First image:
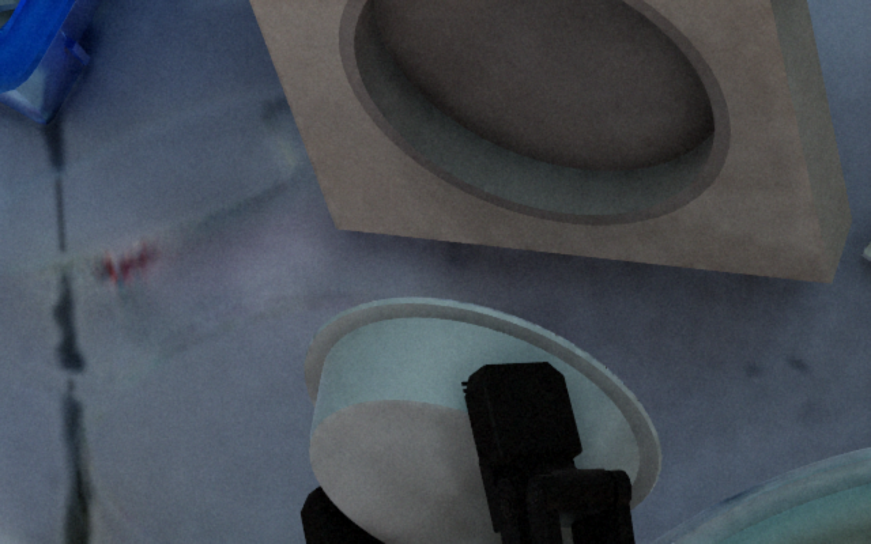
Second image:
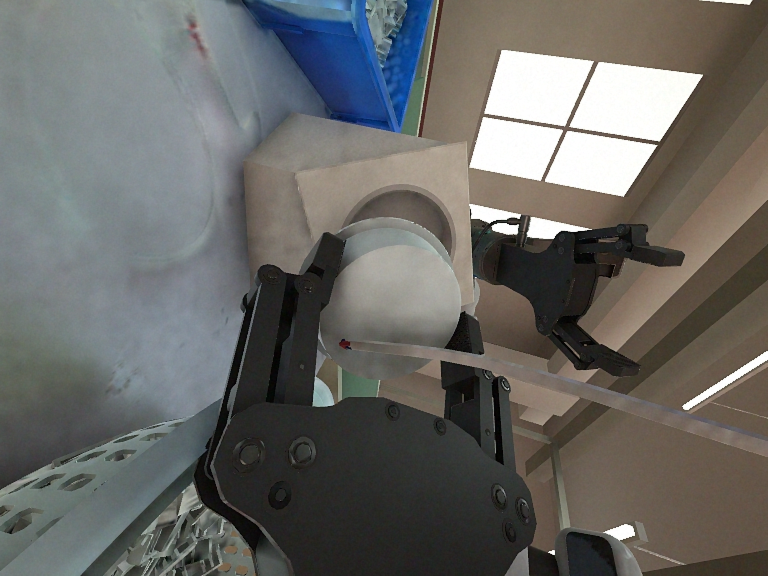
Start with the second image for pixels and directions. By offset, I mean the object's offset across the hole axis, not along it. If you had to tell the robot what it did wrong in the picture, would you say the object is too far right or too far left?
I'd say it's too far left.
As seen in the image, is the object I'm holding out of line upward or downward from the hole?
downward
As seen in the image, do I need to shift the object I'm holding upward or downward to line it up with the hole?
upward
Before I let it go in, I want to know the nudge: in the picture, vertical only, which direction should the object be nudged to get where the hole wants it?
Up
